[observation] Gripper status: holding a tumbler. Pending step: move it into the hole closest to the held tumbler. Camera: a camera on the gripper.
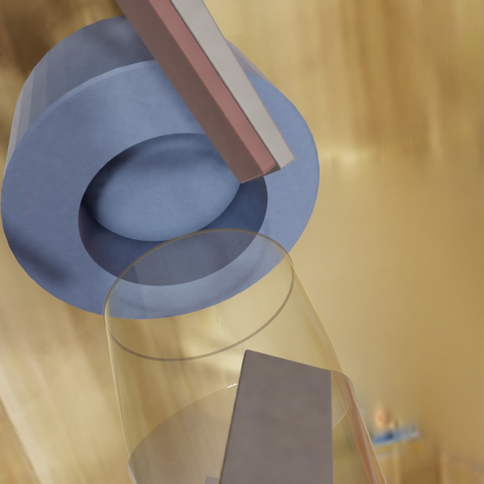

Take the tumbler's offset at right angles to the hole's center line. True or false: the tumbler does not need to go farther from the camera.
True
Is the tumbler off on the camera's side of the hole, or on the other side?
the other side
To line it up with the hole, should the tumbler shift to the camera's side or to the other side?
the camera's side
